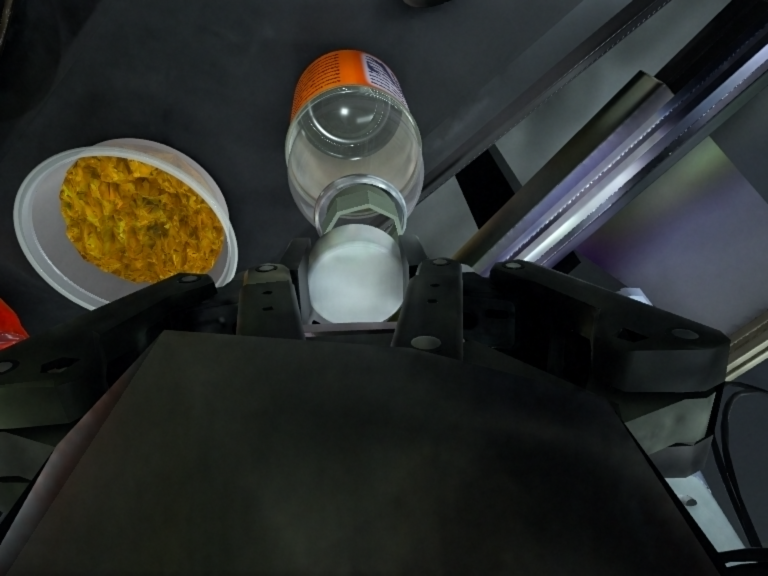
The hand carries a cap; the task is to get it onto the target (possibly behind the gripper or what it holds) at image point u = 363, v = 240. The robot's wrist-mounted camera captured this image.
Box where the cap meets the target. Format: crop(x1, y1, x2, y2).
crop(280, 150, 480, 350)
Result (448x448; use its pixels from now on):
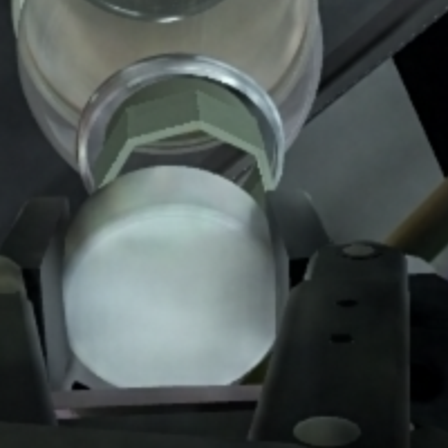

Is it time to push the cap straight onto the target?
Not yet. Tilt the cap's tail end 5.0 deg away from the viewer, pivoting on its leading end. Move the cap 3.7 mm to the right and 8.5 mm toward the viewer. Then slide it straight on.

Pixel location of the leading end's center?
(169, 263)

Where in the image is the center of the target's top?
(188, 202)

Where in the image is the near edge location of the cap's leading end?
(160, 165)

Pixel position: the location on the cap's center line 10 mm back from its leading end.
(171, 297)

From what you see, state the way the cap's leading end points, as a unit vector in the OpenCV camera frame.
[-0.08, -0.55, 0.83]

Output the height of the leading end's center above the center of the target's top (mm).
4.2 mm

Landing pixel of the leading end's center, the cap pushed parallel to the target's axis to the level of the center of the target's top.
(168, 248)
